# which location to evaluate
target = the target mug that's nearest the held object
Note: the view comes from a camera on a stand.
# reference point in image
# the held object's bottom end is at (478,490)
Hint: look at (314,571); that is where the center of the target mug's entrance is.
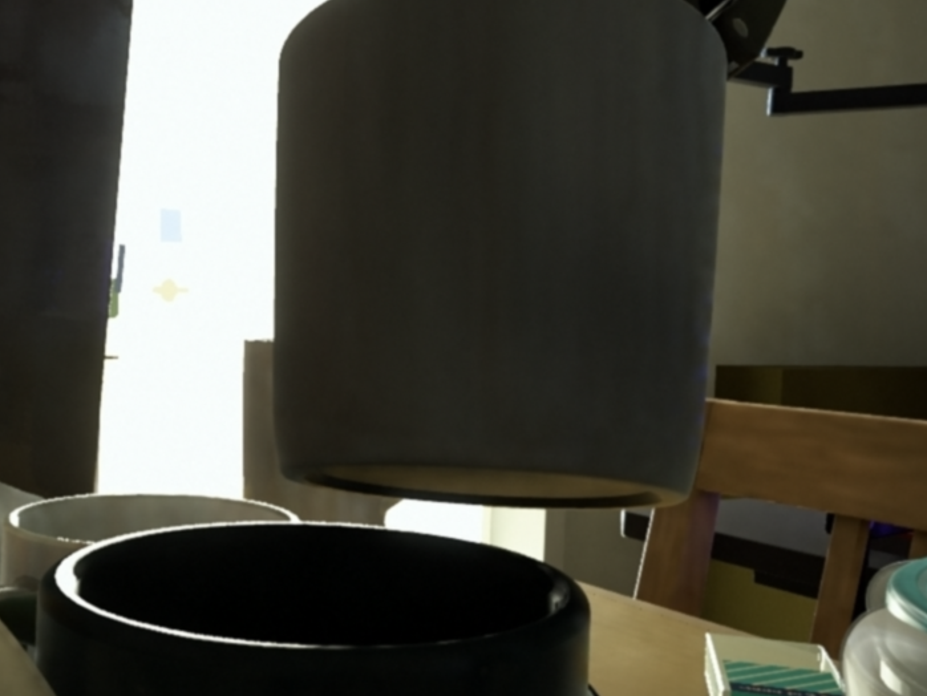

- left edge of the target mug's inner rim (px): (76,558)
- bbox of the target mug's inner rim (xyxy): [67, 524, 559, 645]
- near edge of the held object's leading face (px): (497,468)
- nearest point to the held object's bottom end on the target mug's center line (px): (316,495)
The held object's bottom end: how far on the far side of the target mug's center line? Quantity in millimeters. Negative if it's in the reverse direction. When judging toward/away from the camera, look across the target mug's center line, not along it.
14.5
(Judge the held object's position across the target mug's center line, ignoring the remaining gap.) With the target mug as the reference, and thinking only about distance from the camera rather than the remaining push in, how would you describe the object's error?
Further from the camera than the target
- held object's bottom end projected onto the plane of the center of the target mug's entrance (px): (475,562)
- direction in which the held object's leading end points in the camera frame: [-0.08, 0.97, -0.21]
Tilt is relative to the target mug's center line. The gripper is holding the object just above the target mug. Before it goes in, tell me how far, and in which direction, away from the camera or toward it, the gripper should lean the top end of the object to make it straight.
14 degrees, toward the camera
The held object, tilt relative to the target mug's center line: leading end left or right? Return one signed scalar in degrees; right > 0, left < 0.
-1
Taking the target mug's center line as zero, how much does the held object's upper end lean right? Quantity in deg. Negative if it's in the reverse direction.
1
